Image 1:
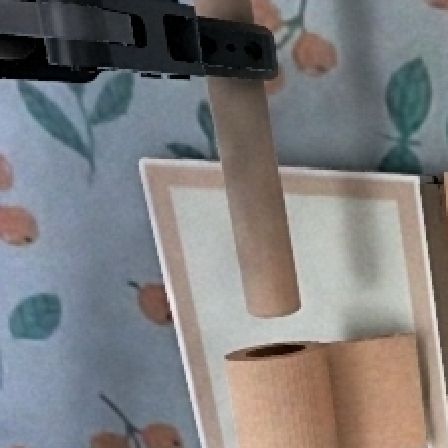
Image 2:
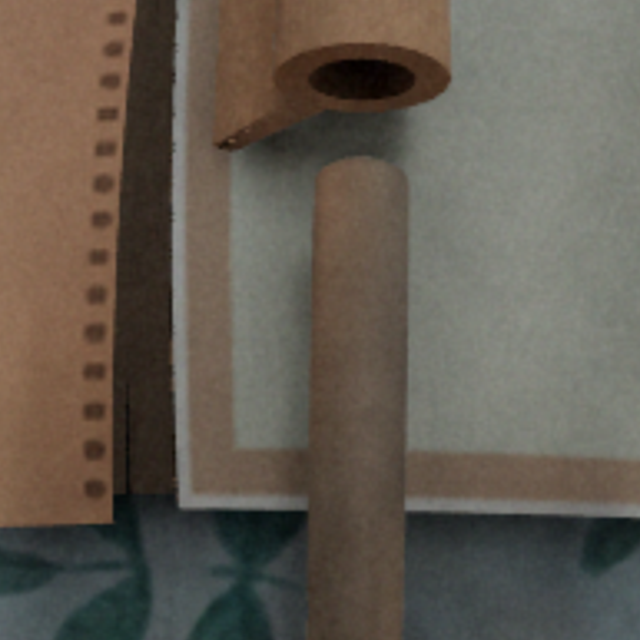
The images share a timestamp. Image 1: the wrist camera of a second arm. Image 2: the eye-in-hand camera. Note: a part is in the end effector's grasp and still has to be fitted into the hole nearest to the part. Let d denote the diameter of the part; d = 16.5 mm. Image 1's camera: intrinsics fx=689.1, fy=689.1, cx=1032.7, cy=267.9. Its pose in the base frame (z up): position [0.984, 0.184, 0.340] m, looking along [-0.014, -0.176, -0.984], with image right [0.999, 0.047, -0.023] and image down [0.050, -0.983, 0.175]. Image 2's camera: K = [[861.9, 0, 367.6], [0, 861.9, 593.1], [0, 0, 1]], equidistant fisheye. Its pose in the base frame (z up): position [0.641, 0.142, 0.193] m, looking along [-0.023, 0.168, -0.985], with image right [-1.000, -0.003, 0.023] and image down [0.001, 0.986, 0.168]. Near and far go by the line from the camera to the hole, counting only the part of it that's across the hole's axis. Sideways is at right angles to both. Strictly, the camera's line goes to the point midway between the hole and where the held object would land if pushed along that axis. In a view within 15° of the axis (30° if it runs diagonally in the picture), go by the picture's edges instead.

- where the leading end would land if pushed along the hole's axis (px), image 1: x=280, y=349
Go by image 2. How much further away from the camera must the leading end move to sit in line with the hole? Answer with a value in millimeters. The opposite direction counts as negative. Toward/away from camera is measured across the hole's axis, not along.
-2
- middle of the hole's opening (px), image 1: x=276, y=350
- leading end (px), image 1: x=276, y=316
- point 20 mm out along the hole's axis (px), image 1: x=269, y=307
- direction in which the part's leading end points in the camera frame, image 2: [0.02, -0.99, -0.14]
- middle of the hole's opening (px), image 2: x=362, y=80
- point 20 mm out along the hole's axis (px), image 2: x=361, y=183
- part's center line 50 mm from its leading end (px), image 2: x=357, y=443
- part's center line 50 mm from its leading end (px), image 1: x=257, y=206
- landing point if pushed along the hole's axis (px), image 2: x=362, y=85
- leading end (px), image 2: x=362, y=162
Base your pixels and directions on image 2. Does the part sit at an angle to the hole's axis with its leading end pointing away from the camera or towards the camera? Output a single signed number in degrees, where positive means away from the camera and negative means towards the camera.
2
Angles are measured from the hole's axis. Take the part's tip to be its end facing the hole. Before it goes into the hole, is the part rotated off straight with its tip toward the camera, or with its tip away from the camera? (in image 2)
It's rotated with its tip away from the camera.
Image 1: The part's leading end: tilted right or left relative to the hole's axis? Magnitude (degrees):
right, 1°
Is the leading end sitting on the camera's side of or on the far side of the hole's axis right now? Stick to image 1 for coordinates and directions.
far side
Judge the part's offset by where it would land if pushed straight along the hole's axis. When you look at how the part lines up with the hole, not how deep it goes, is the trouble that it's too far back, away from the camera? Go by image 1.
Yes
